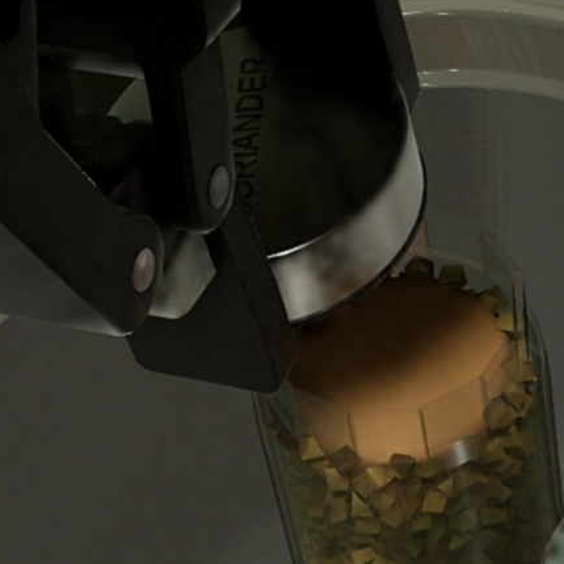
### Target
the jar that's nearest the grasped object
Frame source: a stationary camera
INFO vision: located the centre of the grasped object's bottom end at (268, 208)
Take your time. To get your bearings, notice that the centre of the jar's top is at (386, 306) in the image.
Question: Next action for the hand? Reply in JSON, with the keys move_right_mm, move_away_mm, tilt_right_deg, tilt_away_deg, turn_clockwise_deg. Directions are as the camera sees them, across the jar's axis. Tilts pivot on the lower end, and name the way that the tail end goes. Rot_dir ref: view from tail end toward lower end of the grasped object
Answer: {"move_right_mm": 13.1, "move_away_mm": -17.5, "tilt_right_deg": 3, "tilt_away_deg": -1, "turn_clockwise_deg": 0}
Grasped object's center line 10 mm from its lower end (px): (253, 160)
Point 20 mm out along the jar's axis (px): (369, 210)
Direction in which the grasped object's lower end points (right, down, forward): [0.23, 0.59, 0.78]
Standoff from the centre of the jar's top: 4.7 mm
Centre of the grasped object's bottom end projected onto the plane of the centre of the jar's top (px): (273, 230)
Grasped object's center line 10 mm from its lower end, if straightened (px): (257, 160)
